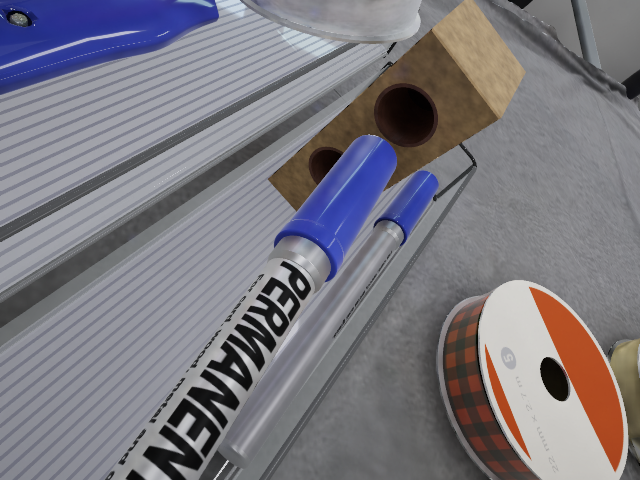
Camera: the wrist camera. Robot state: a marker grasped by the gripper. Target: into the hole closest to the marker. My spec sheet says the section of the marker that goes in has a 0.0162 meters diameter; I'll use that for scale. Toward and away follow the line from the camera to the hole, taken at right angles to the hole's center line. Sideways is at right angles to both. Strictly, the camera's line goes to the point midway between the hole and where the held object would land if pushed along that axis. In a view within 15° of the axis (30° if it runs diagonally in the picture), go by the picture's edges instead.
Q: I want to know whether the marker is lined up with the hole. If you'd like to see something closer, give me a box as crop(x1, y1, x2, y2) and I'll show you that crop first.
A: crop(220, 30, 520, 330)
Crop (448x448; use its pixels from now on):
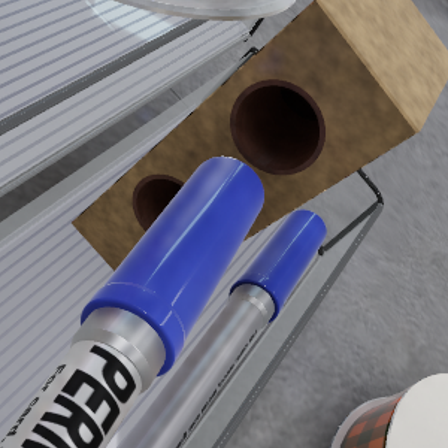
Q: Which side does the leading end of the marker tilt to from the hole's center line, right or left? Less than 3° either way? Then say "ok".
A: left
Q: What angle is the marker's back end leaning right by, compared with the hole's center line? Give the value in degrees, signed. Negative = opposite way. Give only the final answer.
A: 4
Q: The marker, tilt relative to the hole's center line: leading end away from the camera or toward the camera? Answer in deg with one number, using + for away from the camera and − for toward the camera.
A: 0
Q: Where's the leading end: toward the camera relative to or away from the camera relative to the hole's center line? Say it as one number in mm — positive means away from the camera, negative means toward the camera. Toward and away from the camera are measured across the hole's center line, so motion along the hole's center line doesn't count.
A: 7
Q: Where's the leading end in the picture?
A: (229, 189)
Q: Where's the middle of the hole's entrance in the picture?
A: (276, 129)
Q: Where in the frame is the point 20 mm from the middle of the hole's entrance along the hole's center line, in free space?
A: (239, 170)
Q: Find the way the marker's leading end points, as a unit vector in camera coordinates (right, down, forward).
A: [0.43, -0.64, 0.64]
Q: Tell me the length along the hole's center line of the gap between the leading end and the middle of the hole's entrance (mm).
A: 18
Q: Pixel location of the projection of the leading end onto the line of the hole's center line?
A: (243, 166)
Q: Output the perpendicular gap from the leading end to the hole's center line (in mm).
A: 7
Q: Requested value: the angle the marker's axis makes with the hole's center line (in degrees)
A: 4
